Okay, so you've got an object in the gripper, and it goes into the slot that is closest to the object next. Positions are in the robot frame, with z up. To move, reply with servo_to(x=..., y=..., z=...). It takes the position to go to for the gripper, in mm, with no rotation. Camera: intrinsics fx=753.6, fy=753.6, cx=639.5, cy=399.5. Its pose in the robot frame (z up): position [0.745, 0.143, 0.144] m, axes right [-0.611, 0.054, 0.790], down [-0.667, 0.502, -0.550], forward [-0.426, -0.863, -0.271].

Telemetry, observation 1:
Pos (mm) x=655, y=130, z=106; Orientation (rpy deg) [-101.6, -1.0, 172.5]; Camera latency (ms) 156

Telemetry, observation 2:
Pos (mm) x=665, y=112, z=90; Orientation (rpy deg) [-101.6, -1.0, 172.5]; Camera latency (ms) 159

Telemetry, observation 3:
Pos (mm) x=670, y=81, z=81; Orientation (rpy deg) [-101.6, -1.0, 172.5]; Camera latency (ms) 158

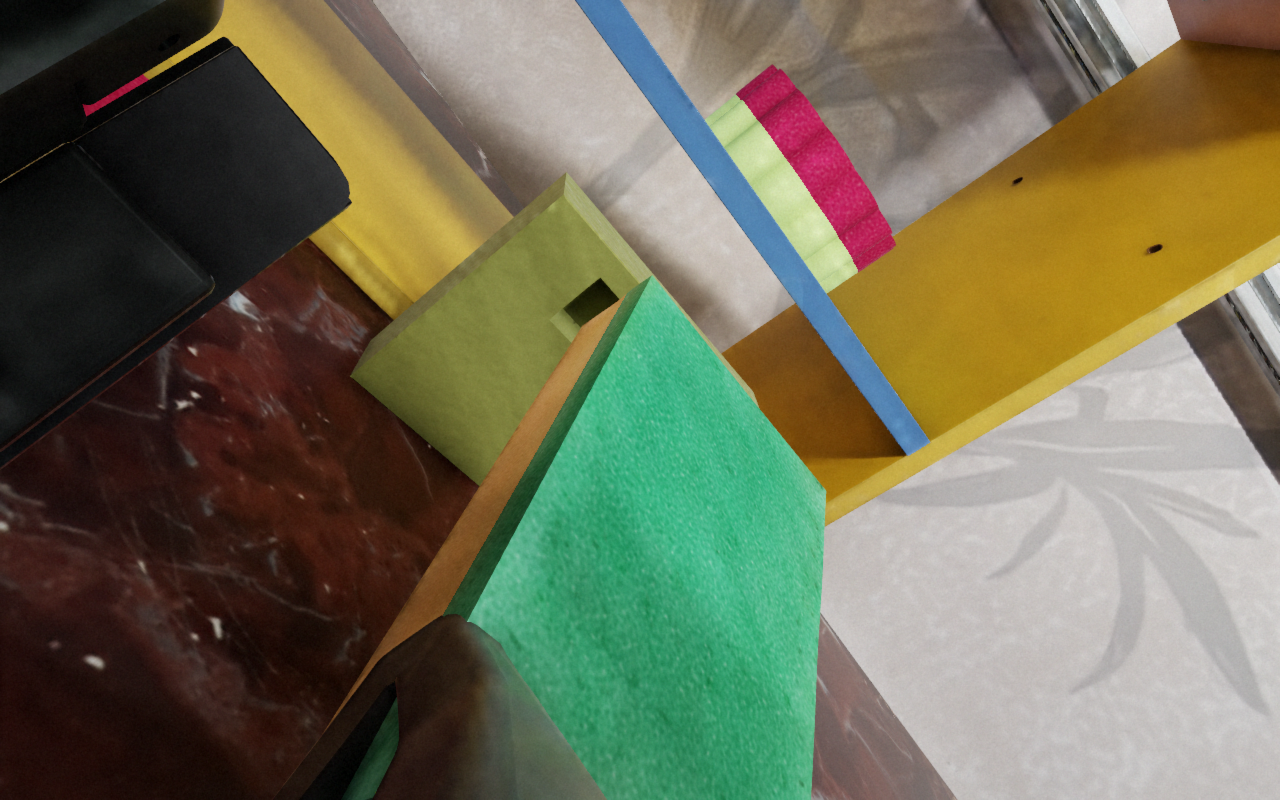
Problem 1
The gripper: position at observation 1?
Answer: x=655, y=130, z=106
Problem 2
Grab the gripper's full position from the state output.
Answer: x=670, y=81, z=81
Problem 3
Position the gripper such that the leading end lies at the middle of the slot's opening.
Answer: servo_to(x=652, y=1, z=52)
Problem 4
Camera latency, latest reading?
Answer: 158 ms
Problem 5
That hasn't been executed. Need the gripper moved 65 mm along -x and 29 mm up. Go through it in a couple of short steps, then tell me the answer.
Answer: Now at x=670, y=81, z=81
Move by x=-65, y=0, z=29
x: 670 - 65 = 605
y: 81 + 0 = 81
z: 81 + 29 = 110
Answer: servo_to(x=605, y=81, z=110)
